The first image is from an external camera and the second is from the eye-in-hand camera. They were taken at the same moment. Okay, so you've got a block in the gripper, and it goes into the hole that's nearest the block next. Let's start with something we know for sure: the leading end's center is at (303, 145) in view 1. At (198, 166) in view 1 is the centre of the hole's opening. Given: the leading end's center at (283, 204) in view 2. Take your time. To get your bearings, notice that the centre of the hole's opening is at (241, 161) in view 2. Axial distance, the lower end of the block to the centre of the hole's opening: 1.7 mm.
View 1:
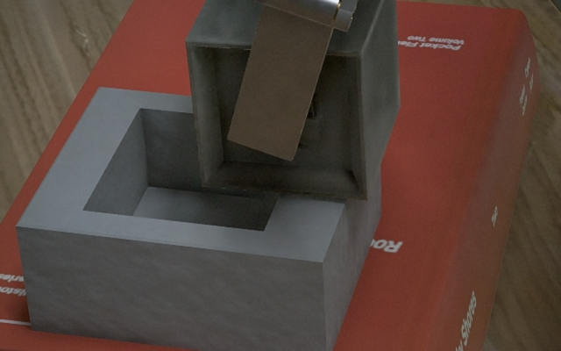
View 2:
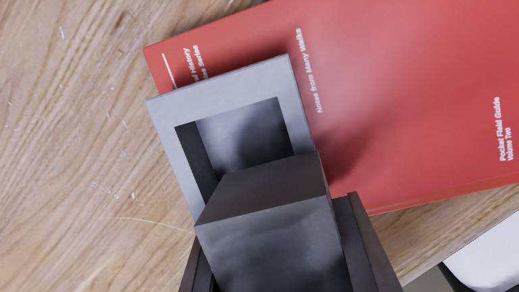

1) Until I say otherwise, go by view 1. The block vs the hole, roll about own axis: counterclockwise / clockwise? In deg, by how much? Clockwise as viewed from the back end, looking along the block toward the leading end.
1 deg counterclockwise

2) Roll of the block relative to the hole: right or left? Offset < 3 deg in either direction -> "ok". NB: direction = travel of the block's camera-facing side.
ok

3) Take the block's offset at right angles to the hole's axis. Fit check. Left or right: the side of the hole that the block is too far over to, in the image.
Right

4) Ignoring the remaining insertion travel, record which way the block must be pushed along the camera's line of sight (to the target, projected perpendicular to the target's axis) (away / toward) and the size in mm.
Toward, 6 mm

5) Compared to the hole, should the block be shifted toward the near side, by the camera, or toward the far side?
Toward the near side, 6 mm.
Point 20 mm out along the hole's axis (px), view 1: (194, 114)
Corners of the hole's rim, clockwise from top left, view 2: (173, 126), (277, 96), (306, 195), (210, 218)
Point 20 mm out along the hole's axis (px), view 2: (234, 176)
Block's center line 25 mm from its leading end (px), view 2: (281, 229)
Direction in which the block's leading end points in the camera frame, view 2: [0.12, -0.30, 0.95]
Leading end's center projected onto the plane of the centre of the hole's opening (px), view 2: (283, 203)
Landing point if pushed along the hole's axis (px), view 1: (303, 149)
